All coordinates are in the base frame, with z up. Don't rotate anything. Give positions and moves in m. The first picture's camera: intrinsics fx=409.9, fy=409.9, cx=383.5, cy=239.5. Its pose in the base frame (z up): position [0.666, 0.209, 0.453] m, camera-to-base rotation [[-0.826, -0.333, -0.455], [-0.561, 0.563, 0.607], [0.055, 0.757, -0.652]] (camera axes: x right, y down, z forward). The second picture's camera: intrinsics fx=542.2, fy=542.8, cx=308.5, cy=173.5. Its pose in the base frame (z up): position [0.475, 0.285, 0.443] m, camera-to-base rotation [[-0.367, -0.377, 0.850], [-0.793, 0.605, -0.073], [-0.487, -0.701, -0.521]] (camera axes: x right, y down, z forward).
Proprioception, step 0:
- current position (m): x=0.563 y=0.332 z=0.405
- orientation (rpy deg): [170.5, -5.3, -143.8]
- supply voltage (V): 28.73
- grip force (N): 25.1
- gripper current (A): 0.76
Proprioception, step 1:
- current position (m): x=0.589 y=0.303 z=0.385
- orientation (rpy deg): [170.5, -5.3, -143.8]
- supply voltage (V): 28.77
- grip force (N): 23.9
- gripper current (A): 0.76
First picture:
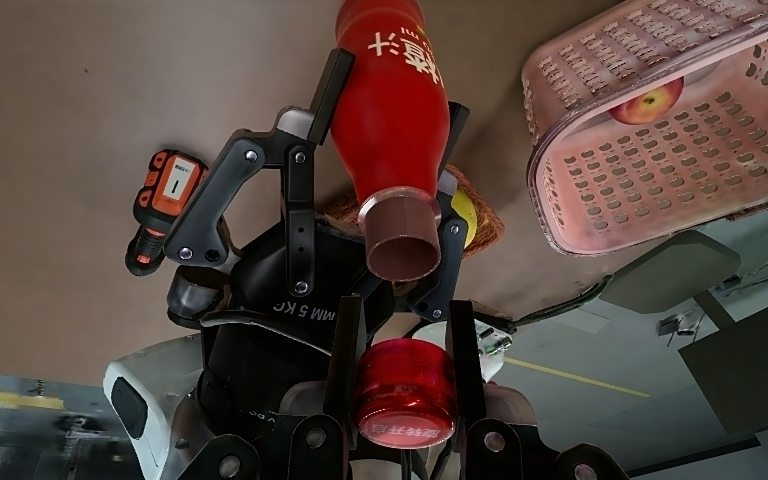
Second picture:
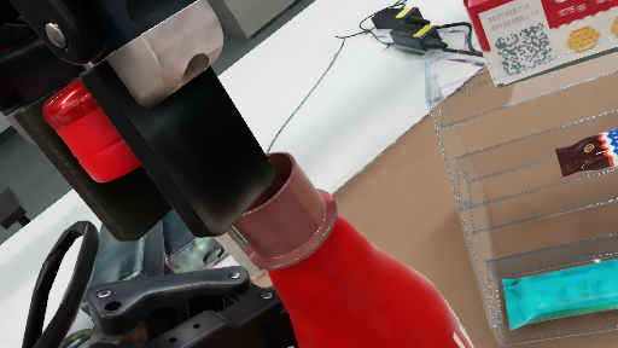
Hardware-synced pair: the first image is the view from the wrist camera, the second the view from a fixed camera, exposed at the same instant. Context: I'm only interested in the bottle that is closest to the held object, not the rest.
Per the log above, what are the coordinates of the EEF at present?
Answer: x=0.589 y=0.303 z=0.385

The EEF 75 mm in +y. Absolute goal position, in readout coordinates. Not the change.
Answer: x=0.589 y=0.378 z=0.385

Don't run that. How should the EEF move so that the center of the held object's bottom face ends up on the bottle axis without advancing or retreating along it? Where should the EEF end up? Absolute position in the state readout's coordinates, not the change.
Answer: x=0.596 y=0.290 z=0.385

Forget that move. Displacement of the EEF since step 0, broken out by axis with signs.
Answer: x=0.026 y=-0.029 z=-0.020
